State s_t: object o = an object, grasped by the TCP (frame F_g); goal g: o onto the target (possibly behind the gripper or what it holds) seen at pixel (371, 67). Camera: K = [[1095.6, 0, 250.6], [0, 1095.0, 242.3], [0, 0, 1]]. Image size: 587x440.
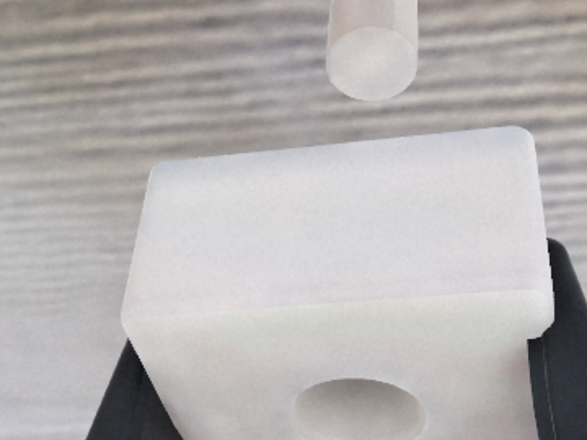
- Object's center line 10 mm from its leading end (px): [359, 357]
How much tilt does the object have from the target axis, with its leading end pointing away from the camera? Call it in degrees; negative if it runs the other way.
-1
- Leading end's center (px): [361, 262]
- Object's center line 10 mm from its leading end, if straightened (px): [357, 356]
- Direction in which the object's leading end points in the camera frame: [0.08, -0.75, 0.66]
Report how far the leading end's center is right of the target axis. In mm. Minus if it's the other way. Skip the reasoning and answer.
0
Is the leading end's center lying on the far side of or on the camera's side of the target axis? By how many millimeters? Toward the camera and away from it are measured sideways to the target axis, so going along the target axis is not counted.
Far side, 5 mm
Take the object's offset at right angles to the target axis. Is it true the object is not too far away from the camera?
No
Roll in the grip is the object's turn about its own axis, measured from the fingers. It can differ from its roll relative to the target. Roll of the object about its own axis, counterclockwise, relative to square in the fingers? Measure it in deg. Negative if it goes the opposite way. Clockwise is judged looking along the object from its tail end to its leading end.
-9
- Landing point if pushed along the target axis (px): [367, 111]
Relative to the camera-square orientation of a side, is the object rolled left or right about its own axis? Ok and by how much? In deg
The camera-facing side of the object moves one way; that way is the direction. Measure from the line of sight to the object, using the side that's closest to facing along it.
Left, 10°
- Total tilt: 1°
